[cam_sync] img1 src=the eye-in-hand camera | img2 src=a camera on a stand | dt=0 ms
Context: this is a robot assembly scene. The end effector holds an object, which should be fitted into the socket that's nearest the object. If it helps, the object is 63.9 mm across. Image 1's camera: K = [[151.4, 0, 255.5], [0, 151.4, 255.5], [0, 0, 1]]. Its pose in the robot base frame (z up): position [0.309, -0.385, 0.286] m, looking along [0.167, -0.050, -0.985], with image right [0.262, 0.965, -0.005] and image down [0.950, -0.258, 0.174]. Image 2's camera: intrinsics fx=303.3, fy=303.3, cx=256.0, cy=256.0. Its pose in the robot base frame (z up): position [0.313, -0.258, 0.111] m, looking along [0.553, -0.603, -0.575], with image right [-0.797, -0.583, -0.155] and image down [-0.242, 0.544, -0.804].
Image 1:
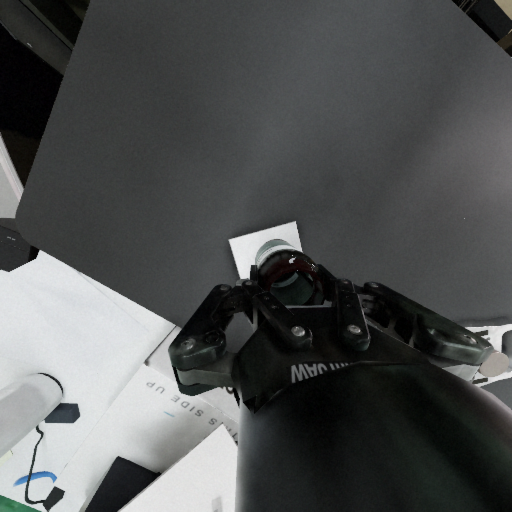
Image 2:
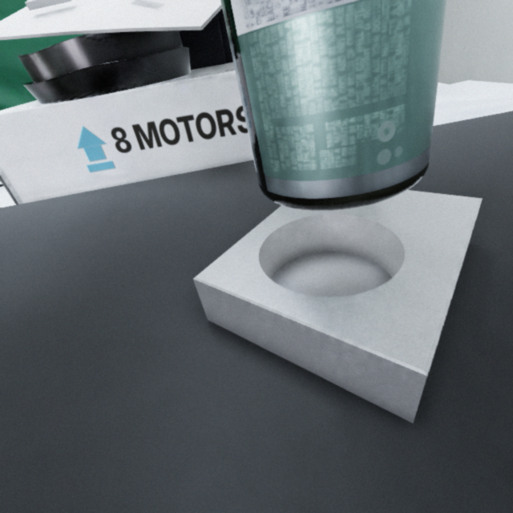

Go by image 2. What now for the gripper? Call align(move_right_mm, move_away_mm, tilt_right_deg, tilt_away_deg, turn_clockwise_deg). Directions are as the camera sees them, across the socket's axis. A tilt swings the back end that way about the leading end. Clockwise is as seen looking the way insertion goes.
align(-4.7, -3.0, 3, -1, 0)

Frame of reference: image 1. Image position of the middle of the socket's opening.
[276, 257]

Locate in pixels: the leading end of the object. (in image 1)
[275, 260]

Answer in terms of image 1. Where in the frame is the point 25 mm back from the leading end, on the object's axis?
[278, 265]

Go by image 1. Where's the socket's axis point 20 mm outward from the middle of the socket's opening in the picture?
[278, 259]

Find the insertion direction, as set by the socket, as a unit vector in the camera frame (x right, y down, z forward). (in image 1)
[0.00, -0.17, 0.98]

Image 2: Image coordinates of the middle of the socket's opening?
[327, 248]

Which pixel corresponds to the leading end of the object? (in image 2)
[337, 178]

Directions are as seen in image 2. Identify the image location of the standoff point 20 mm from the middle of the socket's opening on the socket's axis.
[326, 209]

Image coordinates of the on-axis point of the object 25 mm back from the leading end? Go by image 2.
[334, 112]

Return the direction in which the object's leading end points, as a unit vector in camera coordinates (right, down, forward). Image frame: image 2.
[0.20, 0.81, 0.54]

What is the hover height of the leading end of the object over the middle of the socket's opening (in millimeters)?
32.2 mm

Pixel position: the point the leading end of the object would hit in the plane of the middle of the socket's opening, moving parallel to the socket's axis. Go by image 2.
[338, 244]

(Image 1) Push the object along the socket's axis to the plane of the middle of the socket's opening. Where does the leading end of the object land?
[273, 256]
